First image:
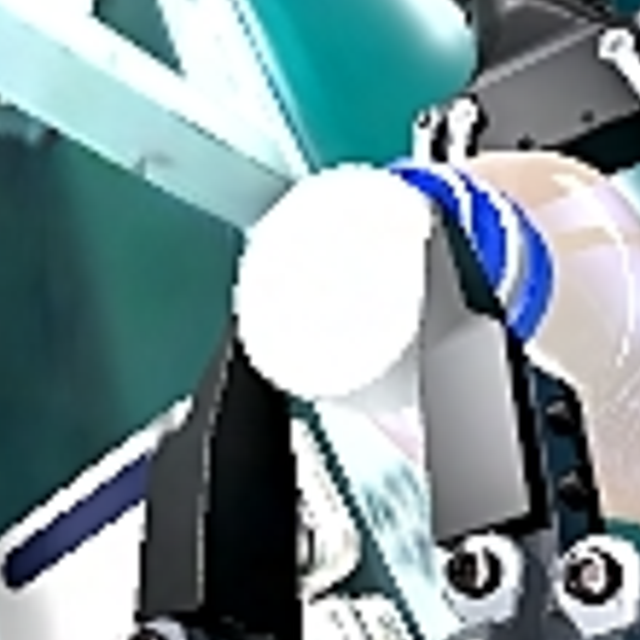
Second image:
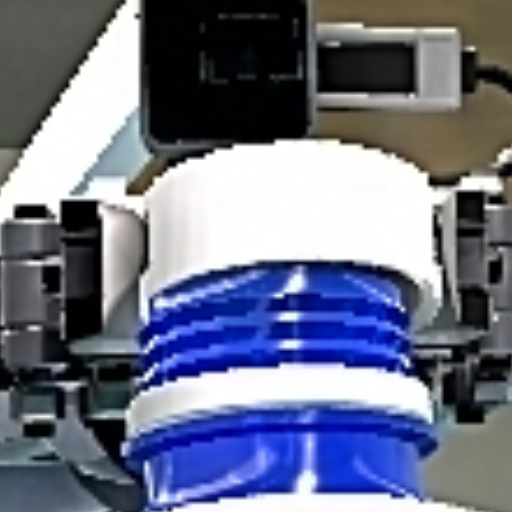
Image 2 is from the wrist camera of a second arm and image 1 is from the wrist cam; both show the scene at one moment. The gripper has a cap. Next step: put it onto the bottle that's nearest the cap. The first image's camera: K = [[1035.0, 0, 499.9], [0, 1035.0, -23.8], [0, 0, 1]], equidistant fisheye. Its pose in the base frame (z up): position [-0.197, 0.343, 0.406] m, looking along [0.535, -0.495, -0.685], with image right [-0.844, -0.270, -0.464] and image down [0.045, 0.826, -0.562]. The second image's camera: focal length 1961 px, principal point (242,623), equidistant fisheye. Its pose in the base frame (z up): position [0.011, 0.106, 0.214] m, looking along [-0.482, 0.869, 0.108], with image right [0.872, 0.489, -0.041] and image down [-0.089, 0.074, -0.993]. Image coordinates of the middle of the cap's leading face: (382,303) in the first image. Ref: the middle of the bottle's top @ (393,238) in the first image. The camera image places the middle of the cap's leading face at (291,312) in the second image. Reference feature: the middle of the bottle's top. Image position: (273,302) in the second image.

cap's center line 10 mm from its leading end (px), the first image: (347,286)
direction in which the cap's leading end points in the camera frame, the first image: [0.45, 0.51, 0.73]
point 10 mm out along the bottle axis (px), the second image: (269,221)
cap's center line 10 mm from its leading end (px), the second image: (287,237)
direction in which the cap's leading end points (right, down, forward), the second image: [0.04, 0.98, -0.18]
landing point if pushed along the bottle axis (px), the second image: (292,328)
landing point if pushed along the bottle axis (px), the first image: (389,307)
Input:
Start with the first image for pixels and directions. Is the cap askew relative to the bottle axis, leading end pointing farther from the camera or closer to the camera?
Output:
farther
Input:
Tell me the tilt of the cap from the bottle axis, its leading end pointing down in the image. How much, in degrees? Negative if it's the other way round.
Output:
-3
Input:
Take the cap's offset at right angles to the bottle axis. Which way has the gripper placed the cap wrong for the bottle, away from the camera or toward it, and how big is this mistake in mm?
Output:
Toward the camera, 7 mm.
